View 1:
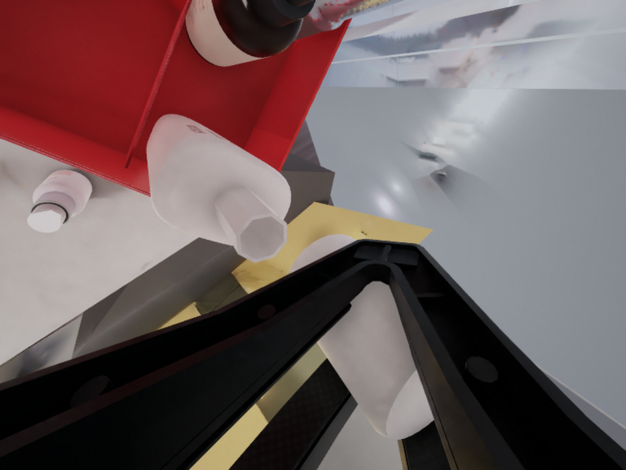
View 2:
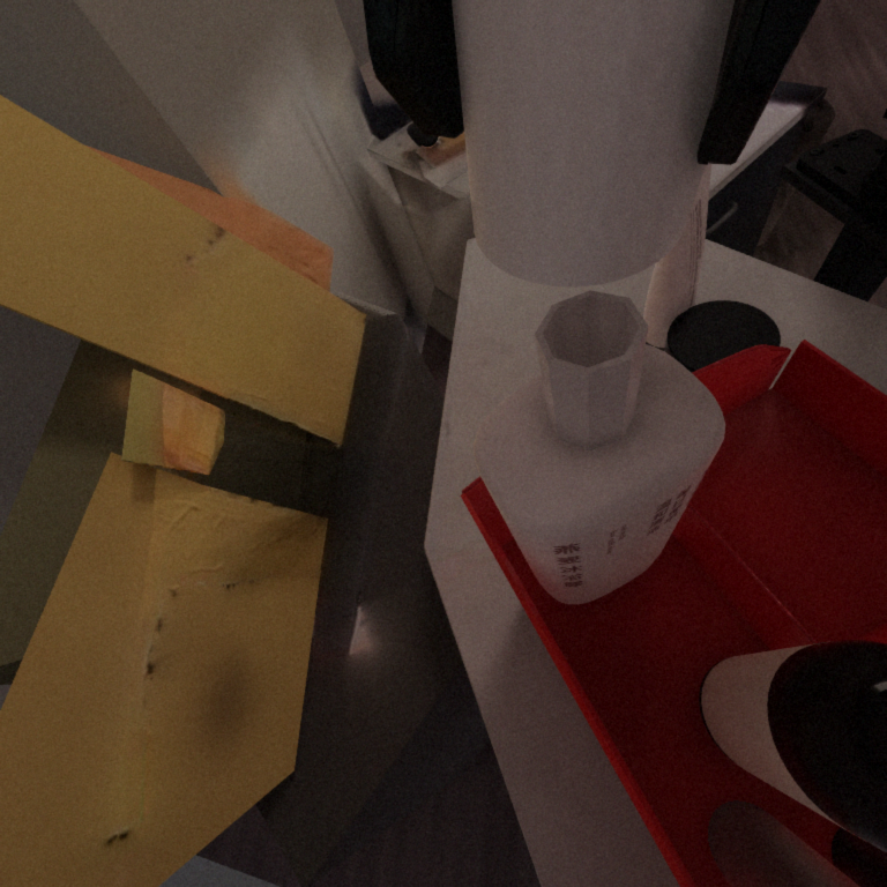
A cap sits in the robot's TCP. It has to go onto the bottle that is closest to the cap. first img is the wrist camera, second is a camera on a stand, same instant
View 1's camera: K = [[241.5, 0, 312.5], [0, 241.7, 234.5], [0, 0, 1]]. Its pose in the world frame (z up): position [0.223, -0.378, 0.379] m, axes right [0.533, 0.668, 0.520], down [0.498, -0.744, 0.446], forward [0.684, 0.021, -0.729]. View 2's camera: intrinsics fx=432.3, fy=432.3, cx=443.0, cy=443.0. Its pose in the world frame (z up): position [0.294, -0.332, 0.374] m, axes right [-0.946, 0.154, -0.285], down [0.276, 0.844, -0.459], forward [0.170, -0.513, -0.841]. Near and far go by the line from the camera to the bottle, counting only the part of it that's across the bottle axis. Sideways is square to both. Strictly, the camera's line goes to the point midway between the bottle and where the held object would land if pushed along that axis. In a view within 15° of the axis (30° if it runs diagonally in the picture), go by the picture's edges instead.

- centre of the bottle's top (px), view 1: (263, 238)
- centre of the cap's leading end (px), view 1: (328, 276)
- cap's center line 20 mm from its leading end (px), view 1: (374, 322)
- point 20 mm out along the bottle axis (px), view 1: (287, 268)
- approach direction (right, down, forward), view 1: [-0.52, -0.45, 0.73]
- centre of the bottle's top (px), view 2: (588, 330)
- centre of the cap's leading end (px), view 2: (575, 215)
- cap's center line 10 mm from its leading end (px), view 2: (584, 128)
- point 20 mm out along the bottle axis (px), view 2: (588, 242)
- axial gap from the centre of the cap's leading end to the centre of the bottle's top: 30.8 mm
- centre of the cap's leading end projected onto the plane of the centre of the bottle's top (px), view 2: (579, 363)
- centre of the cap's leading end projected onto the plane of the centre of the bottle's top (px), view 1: (282, 230)

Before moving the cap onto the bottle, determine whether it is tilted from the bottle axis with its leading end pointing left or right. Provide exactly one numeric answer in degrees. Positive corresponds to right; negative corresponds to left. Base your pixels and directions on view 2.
-7

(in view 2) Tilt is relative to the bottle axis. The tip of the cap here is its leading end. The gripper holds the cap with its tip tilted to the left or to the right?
The tip is tilted to the left.

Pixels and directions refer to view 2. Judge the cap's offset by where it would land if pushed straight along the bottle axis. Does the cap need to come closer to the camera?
No.

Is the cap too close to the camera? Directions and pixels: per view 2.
Yes.

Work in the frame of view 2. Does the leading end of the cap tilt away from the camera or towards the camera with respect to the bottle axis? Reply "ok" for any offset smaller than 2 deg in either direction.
ok
